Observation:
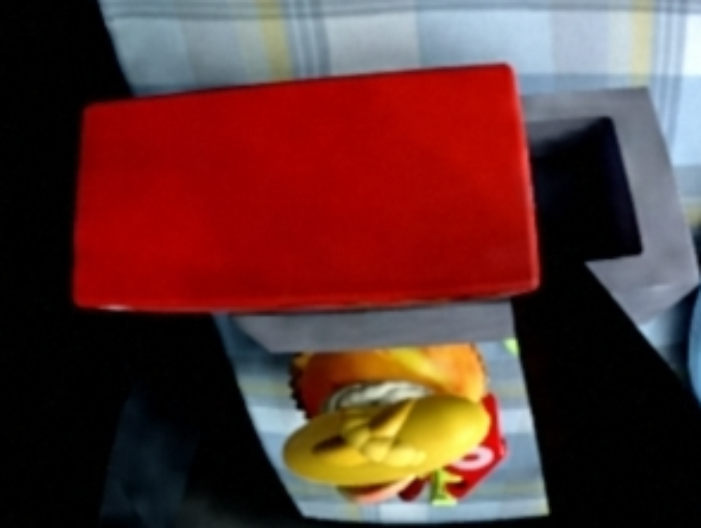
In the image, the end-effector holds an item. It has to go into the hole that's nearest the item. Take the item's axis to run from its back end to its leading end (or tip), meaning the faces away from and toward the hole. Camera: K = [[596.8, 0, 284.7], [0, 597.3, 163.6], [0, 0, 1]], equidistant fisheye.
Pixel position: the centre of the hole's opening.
[487, 194]

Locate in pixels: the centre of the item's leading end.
[320, 225]

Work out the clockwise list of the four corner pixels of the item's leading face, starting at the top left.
[158, 156], [487, 130], [503, 298], [155, 312]

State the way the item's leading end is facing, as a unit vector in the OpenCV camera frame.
[0.20, 0.26, 0.95]

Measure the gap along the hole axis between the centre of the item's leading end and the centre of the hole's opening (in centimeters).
2.38 cm

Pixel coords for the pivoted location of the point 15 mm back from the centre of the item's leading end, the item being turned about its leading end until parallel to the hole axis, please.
[302, 185]

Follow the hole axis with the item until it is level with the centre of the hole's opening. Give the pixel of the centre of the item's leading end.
[340, 269]

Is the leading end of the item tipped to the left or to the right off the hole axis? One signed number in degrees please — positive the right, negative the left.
-1.5

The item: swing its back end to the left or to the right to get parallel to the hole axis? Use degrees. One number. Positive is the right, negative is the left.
-1.5

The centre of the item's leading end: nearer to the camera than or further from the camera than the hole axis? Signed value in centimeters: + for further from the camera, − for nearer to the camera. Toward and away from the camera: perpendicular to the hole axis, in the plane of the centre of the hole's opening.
-1.40

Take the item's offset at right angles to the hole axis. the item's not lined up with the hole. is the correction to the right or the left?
to the right

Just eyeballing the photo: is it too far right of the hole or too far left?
It's too far left.

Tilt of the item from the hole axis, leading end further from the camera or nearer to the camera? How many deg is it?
Further, 13.6°

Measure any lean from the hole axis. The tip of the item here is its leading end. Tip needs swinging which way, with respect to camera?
Toward the camera.
